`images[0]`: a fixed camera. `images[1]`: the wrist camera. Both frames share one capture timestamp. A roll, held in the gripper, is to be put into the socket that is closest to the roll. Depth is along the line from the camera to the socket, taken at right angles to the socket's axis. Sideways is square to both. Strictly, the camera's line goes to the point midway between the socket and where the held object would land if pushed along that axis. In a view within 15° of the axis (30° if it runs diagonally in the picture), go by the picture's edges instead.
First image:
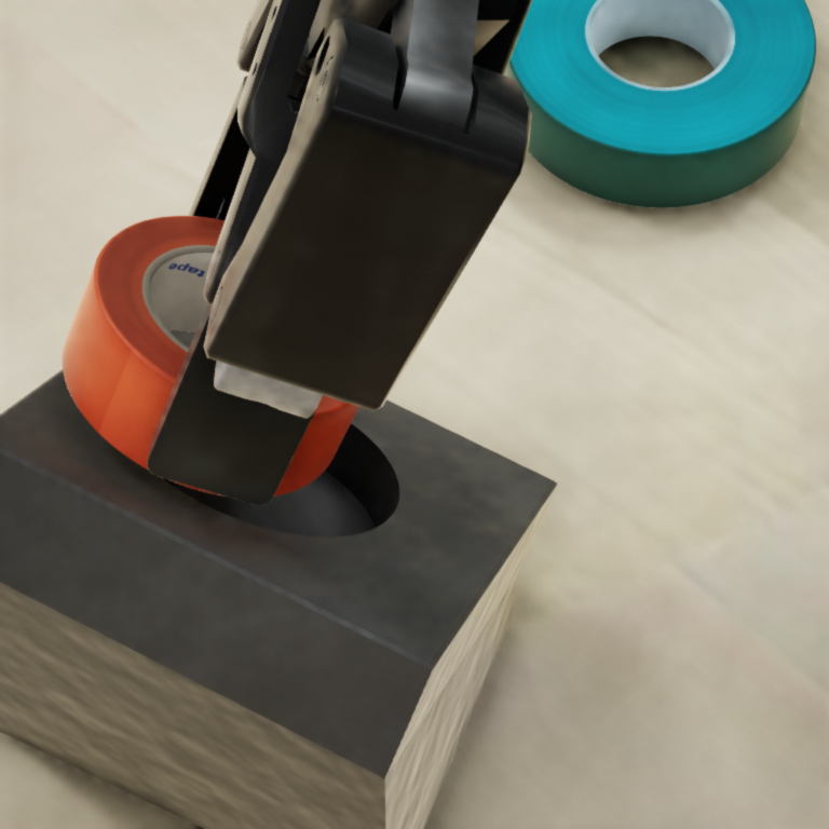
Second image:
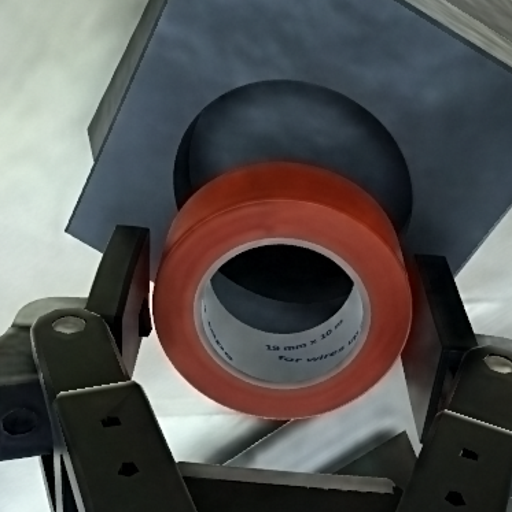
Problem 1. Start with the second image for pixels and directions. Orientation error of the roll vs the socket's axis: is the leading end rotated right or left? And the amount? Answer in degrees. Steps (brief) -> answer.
Leading end at (282, 270)
10 mm back along its center line: (281, 292)
If it were straight, that would be at (272, 293)
The difference has a component of 8.3 px right
At about 4.72 px/mm, that's 8.3 / 4.72 = 1.8 mm
Its tail end leans asin(1.8 / 10) = 10° that way, so its leading end points left
Answer: Left, 10°
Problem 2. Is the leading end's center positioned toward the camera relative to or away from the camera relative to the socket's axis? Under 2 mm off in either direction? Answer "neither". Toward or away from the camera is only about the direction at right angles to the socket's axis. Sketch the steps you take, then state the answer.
The second image: leading end at (282, 270), socket at (289, 198)
The first image: leading end at (204, 393), socket at (262, 449)
Let g be the gap along the axis, d the offset away from the second image's camera, and s the offset to the right in the second image
s ≈ 5.2 mm
In the second image it looks 15.1 mm out along the axis: 0.44 g + 0.9 d - 0.03 s = 15.1
In the first image it looks 5.7 mm out along the axis: 0.89 g + 0.05 d - 0.46 s = 5.7
Solving: g = 8.4 mm, d = 12.9 mm
Answer: Away
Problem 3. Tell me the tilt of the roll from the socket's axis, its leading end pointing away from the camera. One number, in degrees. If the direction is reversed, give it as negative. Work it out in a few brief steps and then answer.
Leading end at (282, 270)
10 mm back along its center line: (281, 292)
If it were straight, that would be at (272, 293)
The difference has a component of 3.5 px toward the camera
At about 3.99 px/mm, that's 3.5 / 3.99 = 0.9 mm
Its tail end leans asin(0.9 / 10) = 5° that way, so its leading end points away from the camera
Answer: +5
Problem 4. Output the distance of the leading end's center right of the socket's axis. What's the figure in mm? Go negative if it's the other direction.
+5.2
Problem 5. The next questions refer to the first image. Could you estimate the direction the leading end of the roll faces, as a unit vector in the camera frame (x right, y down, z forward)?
[-0.38, 0.72, 0.58]
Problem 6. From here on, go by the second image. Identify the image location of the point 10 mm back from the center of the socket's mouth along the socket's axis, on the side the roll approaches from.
(280, 217)
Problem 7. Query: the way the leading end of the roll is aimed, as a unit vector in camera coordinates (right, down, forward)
[0.01, -0.50, 0.87]
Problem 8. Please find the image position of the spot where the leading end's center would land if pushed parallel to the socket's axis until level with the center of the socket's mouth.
(289, 253)
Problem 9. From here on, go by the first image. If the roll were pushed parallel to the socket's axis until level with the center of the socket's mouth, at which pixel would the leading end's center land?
(189, 433)
